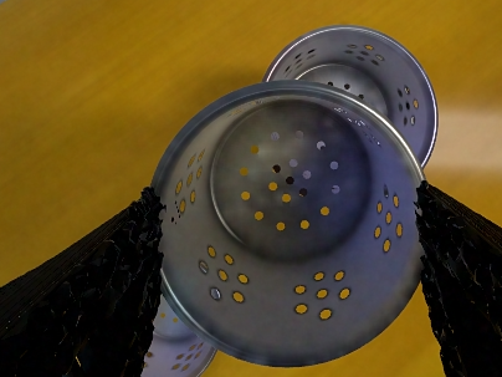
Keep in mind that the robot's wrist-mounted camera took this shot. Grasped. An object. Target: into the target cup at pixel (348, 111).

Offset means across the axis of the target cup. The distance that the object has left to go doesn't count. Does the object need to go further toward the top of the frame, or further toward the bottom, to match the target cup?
Further toward the top

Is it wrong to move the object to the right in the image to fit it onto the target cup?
No

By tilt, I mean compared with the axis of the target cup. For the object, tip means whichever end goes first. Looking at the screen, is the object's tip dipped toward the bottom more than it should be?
No

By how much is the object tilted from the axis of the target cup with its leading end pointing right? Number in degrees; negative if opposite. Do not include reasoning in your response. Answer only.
-0.1

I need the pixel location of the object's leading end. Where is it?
[289, 180]

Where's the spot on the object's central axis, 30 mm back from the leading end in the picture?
[290, 215]

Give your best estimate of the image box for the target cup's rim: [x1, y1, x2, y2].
[264, 31, 430, 199]

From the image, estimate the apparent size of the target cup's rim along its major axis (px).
172 px

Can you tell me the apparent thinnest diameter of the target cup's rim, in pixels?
165 px

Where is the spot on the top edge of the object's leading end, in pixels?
[290, 99]

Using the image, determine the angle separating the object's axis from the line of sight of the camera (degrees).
17.8°

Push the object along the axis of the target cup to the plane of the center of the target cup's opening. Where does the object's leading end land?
[289, 177]

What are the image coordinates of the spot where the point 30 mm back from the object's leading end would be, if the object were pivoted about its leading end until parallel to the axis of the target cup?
[289, 194]
